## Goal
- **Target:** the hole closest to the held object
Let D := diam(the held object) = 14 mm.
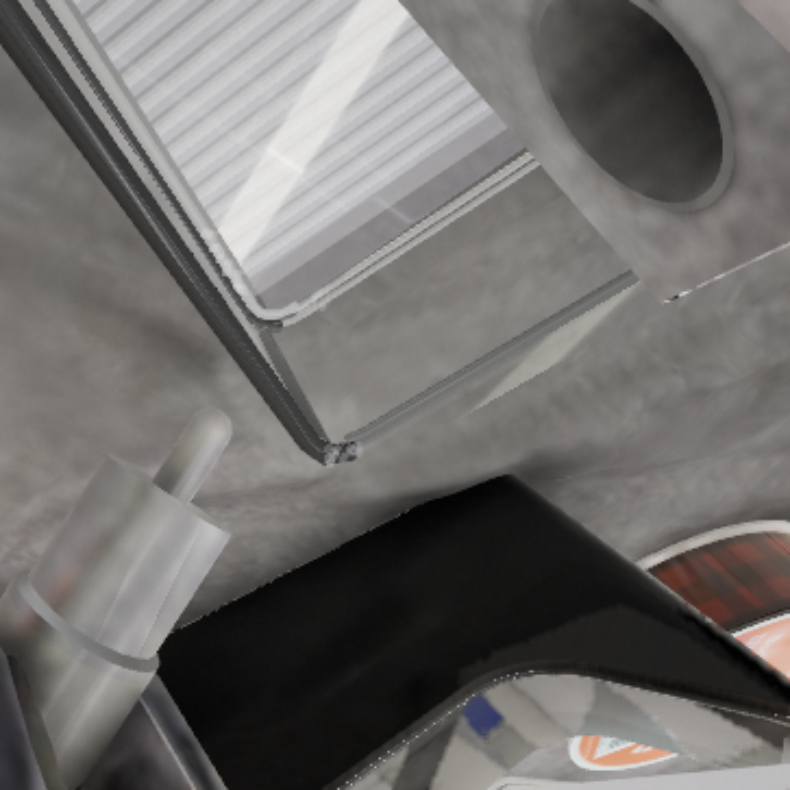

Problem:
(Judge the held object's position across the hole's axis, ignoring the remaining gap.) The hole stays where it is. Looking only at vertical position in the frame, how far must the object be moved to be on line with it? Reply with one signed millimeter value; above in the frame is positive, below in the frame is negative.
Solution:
+1 mm

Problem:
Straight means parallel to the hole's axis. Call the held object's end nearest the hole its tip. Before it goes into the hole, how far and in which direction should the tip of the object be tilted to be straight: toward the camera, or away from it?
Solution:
18° toward the camera

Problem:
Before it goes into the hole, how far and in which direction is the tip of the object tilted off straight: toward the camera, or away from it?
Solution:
18° away from the camera

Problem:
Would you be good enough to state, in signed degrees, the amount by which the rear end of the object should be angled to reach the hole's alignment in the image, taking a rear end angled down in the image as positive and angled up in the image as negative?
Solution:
-21°

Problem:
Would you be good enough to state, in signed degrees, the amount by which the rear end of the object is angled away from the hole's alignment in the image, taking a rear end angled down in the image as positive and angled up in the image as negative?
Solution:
+21°
